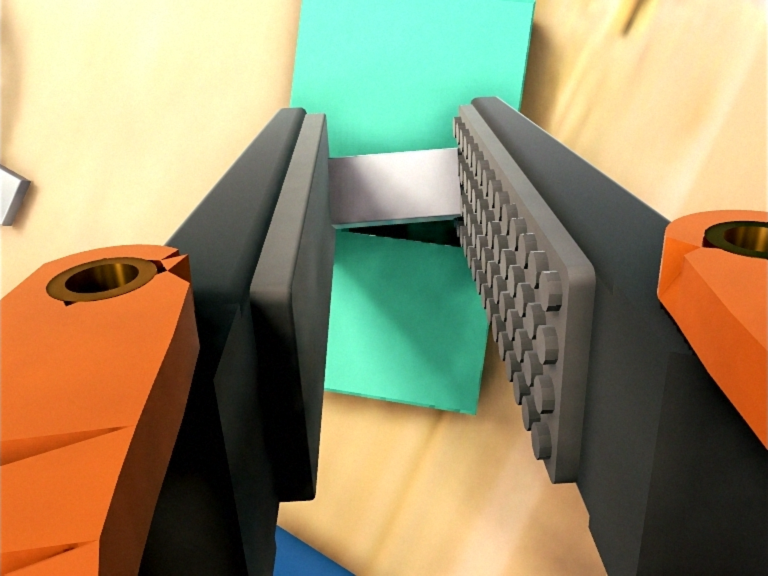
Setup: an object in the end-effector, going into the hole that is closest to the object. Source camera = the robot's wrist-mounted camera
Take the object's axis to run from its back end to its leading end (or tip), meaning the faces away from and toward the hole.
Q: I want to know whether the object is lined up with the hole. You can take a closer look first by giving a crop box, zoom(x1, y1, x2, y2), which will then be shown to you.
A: zoom(280, 20, 550, 290)
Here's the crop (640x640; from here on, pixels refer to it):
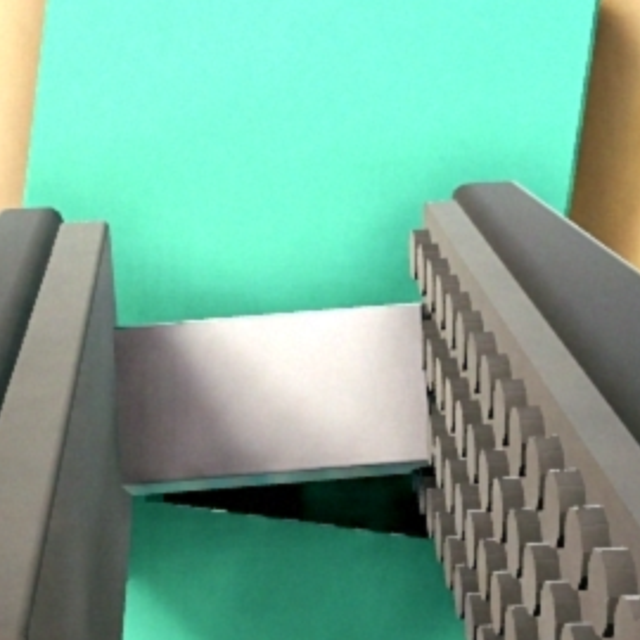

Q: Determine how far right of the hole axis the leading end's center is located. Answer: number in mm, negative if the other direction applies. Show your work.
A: Leading end at [265, 412], hole at [294, 445]
Gap along the axis ≈ 4.2 mm
Pushed straight in, it lands at [272, 416]
Its miss has a component of 22.7 px left
Scale that way ≈ 13.78 px/mm
Offset = 22.7 / 13.78 = 1.6 mm
So: -1.6

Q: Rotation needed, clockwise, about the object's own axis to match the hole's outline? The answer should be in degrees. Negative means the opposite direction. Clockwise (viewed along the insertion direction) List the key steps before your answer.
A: Across its leading end, its midline runs from [121, 424] to [407, 401]
Matched to the hole, that would run from [122, 393] to [407, 431]
So it's rolled about 12° counterclockwise
So: 12

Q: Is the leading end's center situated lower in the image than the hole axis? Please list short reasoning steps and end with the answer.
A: Leading end at [265, 412], hole at [294, 445]
Gap along the axis ≈ 4.2 mm
Pushed straight in, it lands at [272, 416]
Its miss has a component of 30.0 px up in the image
Scale that way ≈ 13.96 px/mm
Offset = 30.0 / 13.96 = 2.1 mm
So: no

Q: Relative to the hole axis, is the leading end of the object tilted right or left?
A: left

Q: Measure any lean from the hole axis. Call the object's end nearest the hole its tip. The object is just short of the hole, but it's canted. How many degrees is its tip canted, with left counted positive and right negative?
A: +9°

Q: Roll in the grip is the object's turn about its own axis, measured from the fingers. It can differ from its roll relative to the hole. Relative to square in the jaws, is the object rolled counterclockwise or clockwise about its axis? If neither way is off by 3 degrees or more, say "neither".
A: neither

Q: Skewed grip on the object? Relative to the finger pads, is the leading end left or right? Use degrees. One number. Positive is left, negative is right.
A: 0

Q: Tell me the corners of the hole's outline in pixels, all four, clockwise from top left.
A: [163, 353], [449, 388], [428, 539], [145, 501]

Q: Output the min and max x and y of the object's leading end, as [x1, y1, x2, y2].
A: [115, 329, 413, 495]

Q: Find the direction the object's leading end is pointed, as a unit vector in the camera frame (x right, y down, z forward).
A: [-0.02, -0.04, 1.00]

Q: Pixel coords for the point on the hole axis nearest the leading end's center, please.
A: [288, 443]
